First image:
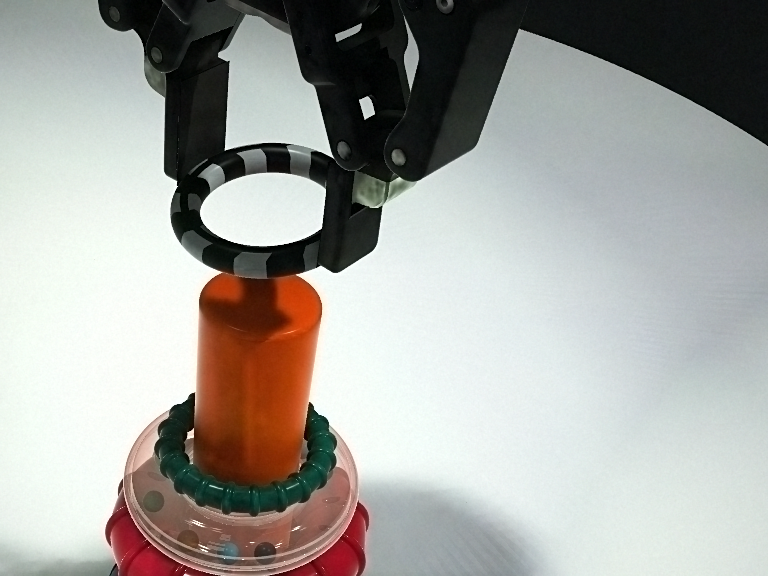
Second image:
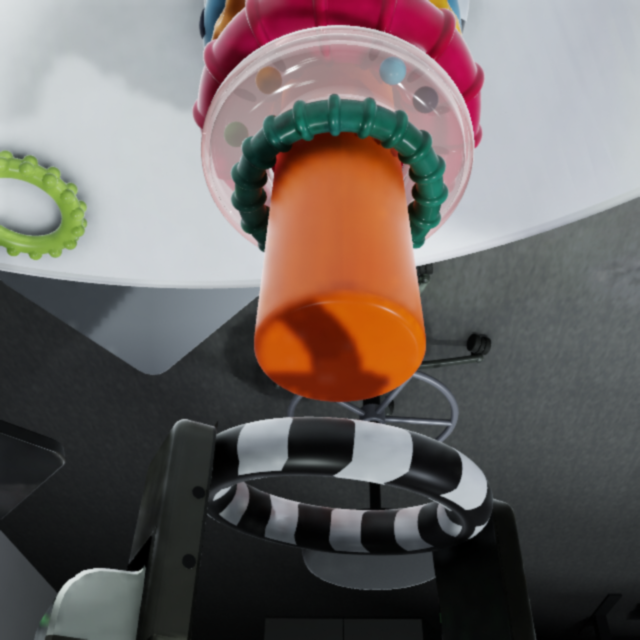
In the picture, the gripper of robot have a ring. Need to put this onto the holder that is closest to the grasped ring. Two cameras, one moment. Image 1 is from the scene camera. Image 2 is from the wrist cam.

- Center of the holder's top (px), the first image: (261, 296)
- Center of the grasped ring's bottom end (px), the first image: (268, 219)
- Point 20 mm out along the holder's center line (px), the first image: (266, 245)
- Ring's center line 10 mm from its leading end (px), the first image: (266, 195)
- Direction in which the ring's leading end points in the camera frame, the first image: [-0.01, 0.73, 0.69]
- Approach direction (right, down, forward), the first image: [-0.13, 0.81, 0.57]
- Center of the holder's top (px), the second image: (339, 358)
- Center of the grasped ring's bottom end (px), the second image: (339, 470)
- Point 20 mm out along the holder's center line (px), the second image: (340, 432)
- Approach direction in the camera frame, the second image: [0.01, -0.75, 0.66]
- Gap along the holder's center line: 29 mm
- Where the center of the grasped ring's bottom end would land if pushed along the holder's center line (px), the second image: (338, 357)
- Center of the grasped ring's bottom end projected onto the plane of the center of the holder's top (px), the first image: (261, 295)
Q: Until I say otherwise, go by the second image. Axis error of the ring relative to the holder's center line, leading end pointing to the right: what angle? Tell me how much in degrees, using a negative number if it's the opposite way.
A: 5
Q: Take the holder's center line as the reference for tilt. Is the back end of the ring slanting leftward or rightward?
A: It slants leftward.
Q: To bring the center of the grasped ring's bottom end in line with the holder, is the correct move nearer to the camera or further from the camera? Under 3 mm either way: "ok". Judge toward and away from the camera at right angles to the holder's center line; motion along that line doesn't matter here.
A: ok
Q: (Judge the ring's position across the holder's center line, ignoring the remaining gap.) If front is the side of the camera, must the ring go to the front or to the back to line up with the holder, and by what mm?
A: To the back, 1 mm.
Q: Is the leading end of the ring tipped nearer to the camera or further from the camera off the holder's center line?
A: Nearer
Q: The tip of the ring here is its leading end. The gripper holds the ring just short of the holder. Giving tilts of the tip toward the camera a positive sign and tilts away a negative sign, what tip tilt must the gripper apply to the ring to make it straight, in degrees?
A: -10°
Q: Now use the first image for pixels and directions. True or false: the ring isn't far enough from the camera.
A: False
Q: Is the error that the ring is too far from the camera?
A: Yes
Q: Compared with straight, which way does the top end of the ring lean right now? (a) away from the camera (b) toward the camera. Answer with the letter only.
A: b
